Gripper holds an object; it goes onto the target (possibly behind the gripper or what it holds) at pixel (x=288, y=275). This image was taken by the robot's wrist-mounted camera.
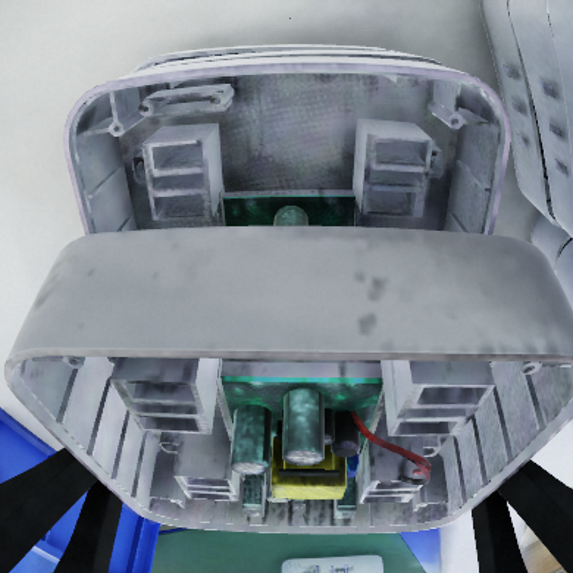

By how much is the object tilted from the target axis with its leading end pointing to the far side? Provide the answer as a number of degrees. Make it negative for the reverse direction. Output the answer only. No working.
-13

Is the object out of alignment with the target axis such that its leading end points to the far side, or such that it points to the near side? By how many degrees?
near side, 13 degrees

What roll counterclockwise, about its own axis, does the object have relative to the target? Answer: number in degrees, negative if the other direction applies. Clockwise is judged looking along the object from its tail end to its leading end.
-1

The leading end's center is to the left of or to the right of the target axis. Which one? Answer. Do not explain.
right

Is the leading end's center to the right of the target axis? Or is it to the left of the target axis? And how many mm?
right, 3 mm

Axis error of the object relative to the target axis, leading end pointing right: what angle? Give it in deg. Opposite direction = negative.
0

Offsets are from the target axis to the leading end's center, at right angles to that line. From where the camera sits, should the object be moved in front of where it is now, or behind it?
in front

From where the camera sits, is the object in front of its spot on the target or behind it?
behind

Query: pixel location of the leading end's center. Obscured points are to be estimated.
[301, 386]

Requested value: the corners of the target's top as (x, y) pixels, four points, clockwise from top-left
[48, 93], [521, 78], [445, 410], [141, 411]

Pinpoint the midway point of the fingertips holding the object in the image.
[300, 445]

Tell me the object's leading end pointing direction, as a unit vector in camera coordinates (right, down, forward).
[0.04, -0.81, 0.58]

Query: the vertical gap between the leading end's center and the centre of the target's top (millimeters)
15 mm

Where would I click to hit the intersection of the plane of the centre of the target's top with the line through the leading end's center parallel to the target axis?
[301, 345]

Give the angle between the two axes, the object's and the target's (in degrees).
13 degrees
